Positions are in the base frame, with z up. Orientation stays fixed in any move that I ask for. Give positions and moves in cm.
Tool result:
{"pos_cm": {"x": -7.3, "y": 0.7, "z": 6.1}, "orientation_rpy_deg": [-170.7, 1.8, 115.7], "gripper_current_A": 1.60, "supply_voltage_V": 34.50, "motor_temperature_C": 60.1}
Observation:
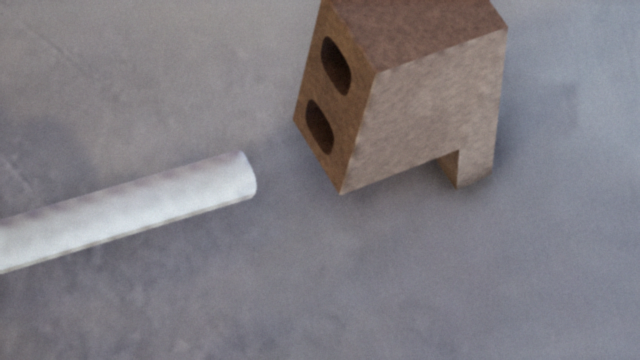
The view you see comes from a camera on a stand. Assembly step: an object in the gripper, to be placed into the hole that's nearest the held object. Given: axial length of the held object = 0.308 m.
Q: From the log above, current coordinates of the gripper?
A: {"x": -7.3, "y": 0.7, "z": 6.1}
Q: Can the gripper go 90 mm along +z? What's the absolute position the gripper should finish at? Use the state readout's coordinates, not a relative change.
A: {"x": -7.3, "y": 0.7, "z": 15.1}
